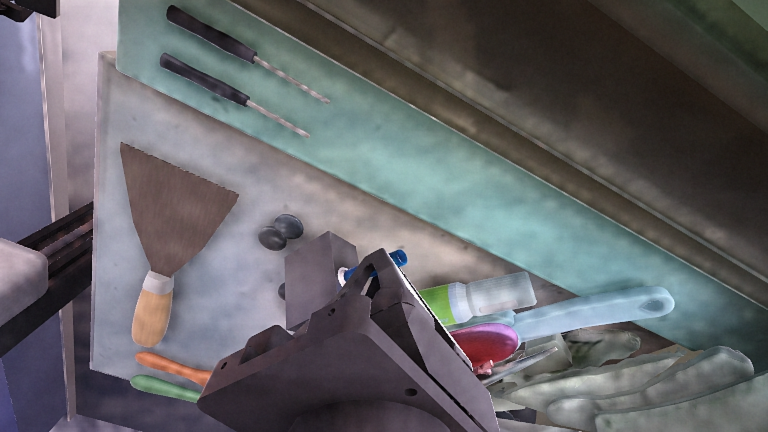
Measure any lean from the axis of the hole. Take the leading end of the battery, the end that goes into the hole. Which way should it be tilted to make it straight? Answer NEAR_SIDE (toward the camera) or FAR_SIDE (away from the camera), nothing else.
NEAR_SIDE
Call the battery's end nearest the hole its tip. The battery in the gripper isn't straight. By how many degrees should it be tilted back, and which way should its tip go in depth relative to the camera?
8°, tip toward the camera
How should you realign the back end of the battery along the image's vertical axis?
Tilt it up
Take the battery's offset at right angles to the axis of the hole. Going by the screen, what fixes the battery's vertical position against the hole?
Bring it lower
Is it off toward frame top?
Yes
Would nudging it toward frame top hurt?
Yes
